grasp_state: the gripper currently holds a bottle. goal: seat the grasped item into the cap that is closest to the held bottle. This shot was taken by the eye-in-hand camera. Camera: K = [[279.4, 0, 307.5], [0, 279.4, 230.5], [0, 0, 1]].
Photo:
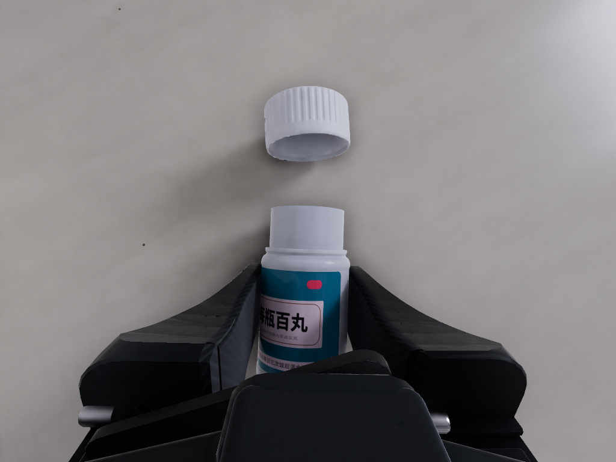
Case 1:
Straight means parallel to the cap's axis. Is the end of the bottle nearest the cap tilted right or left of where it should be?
right
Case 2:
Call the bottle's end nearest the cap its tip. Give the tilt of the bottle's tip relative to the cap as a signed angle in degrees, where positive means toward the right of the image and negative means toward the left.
+5°
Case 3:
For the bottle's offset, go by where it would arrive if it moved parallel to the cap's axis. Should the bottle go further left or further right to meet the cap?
right
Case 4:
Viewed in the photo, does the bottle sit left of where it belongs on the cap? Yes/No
Yes
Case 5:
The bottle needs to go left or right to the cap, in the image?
Right
